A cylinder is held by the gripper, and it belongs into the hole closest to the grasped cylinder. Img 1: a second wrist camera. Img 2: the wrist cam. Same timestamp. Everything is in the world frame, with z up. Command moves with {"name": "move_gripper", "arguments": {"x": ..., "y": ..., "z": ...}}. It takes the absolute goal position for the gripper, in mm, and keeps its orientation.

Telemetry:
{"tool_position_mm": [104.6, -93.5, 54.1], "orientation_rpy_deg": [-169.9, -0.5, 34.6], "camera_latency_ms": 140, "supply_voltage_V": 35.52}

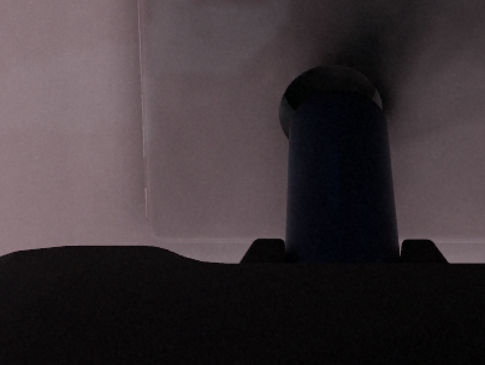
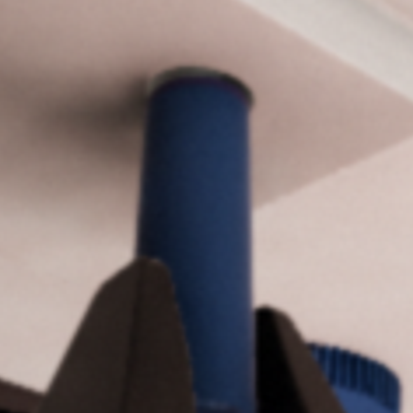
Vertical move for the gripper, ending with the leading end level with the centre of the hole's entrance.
{"name": "move_gripper", "arguments": {"x": 104.6, "y": -93.5, "z": 51.1}}
